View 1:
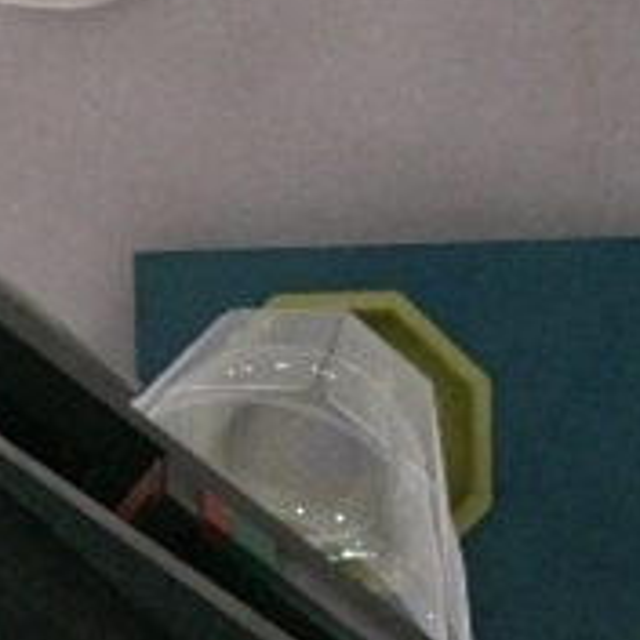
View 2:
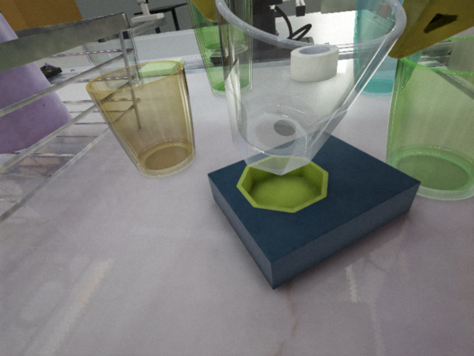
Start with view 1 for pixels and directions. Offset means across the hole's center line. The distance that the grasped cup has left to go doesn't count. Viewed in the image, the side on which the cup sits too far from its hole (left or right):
Left
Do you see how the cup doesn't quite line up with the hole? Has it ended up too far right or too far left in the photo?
It's ended up too far left.
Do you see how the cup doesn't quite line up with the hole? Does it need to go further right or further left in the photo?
It needs to go further right.
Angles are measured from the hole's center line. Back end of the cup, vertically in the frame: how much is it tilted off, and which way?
20.8°, down
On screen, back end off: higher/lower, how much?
Lower, 20.8°
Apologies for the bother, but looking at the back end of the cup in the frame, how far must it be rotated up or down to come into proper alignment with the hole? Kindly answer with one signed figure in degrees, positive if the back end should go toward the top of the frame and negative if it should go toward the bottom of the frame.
+20.8°
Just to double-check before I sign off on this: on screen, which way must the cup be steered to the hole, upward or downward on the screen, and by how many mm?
Downward, 4.5 mm
